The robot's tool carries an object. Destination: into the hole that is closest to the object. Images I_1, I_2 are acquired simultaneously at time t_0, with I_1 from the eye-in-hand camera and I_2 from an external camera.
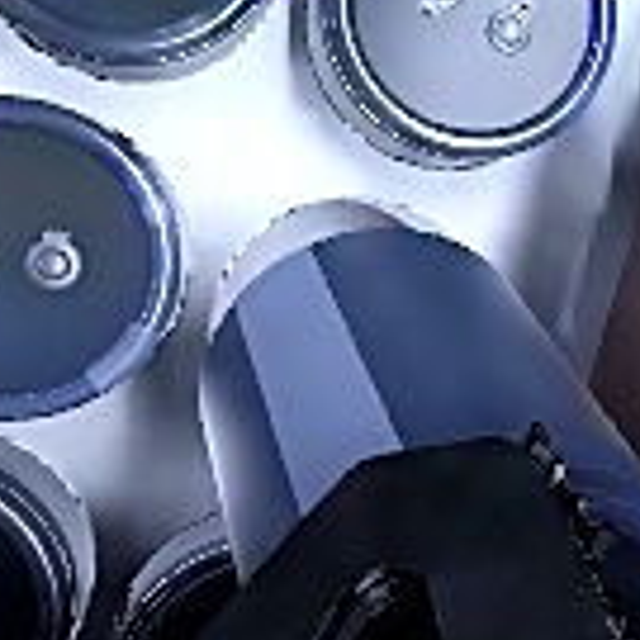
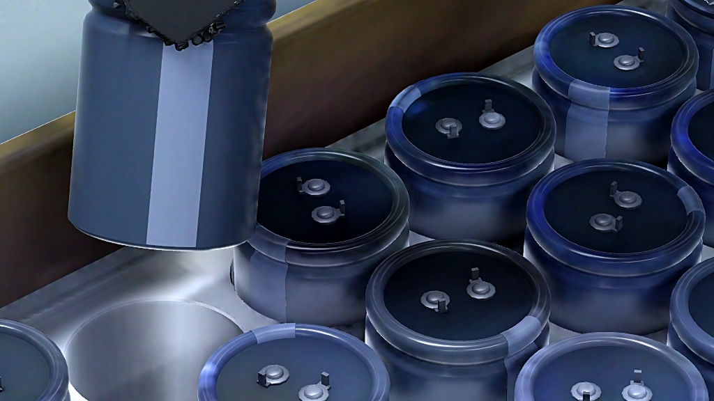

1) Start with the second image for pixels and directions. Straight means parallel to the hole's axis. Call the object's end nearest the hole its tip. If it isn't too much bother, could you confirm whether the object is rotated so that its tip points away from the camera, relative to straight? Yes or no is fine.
No
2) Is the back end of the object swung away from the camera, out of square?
Yes
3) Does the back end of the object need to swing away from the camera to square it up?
No
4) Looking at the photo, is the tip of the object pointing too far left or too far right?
It's pointing too far left.
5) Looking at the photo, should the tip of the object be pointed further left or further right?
It should be pointed further right.
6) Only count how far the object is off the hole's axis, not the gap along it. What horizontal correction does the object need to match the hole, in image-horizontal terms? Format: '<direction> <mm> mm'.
left 2.0 mm
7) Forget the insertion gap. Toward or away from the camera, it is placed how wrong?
Too much toward the camera
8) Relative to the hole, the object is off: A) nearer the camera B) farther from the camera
A
